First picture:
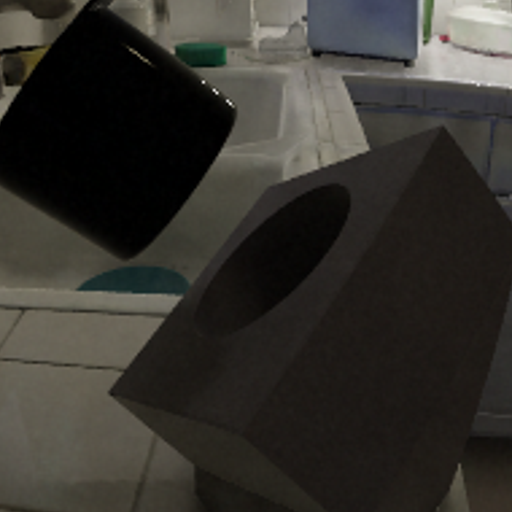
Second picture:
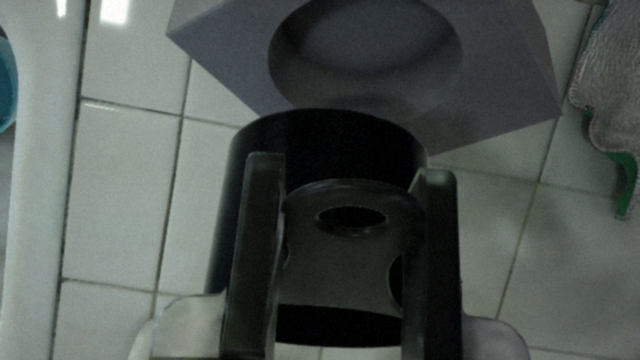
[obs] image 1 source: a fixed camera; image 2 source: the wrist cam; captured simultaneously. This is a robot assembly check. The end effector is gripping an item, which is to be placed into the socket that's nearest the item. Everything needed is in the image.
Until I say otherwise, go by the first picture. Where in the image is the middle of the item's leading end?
[182, 184]
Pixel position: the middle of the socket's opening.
[268, 257]
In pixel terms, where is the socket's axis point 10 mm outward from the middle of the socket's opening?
[249, 238]
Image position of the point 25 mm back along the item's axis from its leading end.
[124, 144]
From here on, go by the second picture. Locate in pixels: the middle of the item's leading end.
[328, 155]
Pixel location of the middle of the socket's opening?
[364, 68]
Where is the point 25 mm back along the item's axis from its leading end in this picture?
[324, 221]
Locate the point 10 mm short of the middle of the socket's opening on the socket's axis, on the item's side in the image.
[363, 87]
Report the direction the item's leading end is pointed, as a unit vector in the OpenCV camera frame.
[0.07, -0.91, 0.41]
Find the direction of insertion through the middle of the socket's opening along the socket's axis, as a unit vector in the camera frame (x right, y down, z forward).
[0.06, -0.84, 0.54]
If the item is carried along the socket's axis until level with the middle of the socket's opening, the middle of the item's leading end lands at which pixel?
[333, 76]
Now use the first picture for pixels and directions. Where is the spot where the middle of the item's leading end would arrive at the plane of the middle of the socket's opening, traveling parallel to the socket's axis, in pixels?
[254, 256]
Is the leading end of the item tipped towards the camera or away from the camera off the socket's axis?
towards
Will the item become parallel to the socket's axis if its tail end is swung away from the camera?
no
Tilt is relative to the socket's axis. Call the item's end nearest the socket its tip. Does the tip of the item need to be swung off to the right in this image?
No.
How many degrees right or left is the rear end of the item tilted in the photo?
9° left.
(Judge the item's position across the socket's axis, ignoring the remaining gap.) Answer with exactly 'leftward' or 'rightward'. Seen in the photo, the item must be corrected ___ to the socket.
rightward
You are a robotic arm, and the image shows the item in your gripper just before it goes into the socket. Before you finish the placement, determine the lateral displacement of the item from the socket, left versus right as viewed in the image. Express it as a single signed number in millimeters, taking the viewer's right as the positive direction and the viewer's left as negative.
-3.5 mm
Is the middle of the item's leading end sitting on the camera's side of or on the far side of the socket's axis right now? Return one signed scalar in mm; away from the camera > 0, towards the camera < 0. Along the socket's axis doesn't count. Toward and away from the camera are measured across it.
12.2
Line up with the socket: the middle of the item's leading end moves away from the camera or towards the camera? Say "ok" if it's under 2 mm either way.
towards
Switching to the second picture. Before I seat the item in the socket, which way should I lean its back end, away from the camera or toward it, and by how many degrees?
Toward the camera, by 9 degrees.
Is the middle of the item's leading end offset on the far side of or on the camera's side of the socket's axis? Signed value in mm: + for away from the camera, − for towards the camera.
5.2
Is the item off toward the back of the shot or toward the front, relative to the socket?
Toward the back
